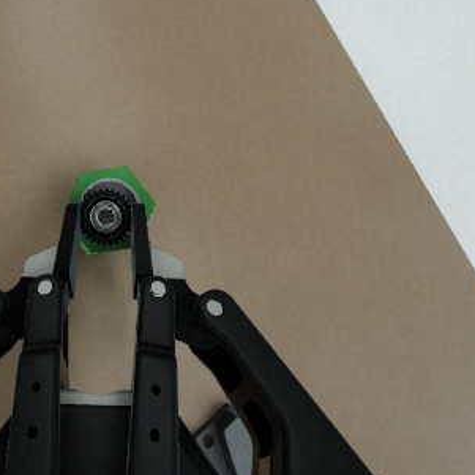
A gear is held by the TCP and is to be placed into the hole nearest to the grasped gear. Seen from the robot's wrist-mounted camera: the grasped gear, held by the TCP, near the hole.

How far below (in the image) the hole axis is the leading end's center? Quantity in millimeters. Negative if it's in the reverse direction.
2.4

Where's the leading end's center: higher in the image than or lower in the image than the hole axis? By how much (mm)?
2.4 mm lower

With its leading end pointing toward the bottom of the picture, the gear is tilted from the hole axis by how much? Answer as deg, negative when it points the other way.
0

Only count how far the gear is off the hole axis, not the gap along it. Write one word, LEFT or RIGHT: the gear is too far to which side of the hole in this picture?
LEFT

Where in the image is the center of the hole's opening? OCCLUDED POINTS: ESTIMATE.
(109, 209)

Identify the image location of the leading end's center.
(106, 214)

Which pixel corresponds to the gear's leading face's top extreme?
(106, 187)

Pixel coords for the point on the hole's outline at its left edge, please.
(80, 209)

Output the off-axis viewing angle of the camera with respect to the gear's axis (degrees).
6

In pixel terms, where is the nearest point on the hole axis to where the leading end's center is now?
(109, 209)

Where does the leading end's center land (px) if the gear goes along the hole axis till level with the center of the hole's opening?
(106, 214)
